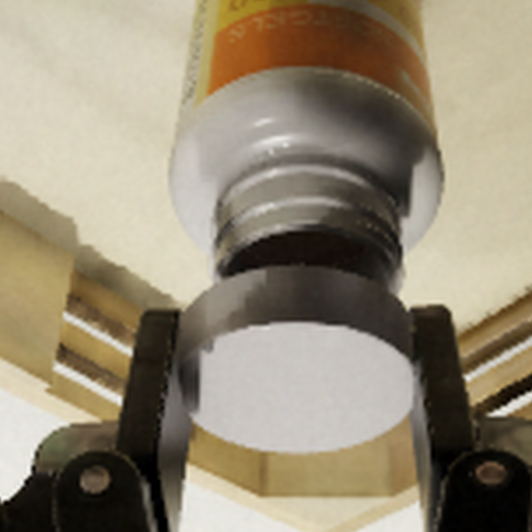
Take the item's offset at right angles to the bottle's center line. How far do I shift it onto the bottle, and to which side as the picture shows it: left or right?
1.6 mm to the right
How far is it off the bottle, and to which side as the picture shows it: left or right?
1.6 mm to the left
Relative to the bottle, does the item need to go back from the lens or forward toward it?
Back from the lens, 8.0 mm.
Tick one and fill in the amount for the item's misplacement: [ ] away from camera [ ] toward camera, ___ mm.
Toward camera, 8.0 mm
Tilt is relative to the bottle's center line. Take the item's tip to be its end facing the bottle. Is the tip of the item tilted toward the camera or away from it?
toward
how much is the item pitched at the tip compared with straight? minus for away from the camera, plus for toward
+3°
